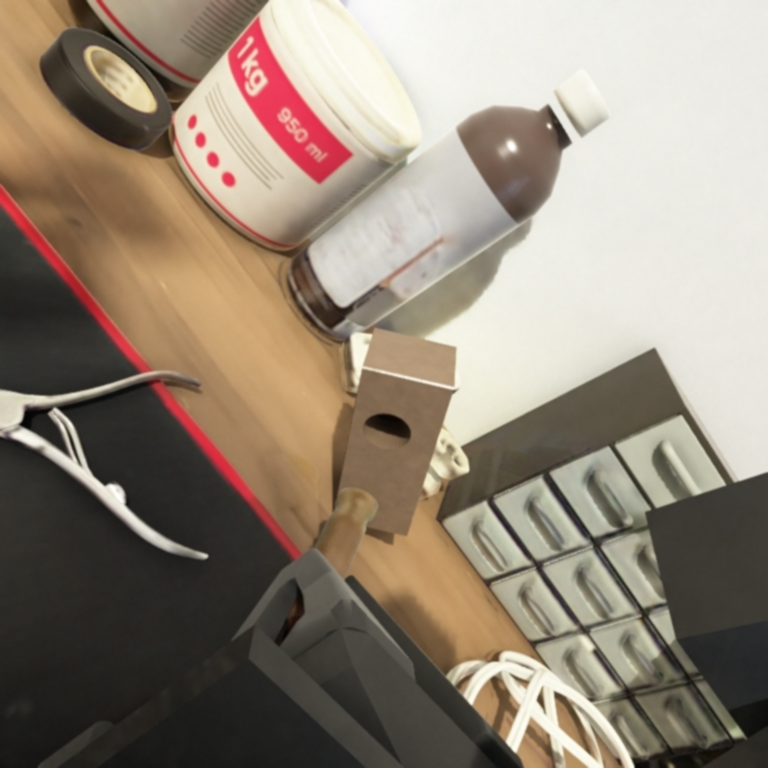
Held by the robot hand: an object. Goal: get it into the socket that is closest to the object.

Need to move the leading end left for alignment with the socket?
No
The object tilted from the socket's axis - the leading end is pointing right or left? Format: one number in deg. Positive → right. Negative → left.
7.6
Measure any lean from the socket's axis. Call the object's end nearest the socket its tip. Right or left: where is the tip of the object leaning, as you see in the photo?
right
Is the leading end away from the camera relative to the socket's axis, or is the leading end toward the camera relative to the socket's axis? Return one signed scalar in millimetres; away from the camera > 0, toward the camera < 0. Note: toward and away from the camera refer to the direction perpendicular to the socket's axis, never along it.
6
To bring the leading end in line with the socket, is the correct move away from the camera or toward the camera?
Toward
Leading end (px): x=359, y=499
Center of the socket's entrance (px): x=386, y=431
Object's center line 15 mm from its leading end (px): x=345, y=530
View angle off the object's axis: 51.5°
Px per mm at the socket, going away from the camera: 1.9
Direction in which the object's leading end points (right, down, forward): [0.28, -0.57, 0.77]
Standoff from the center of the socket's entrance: 35 mm
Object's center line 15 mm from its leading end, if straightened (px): x=351, y=530
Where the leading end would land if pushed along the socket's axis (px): x=373, y=439
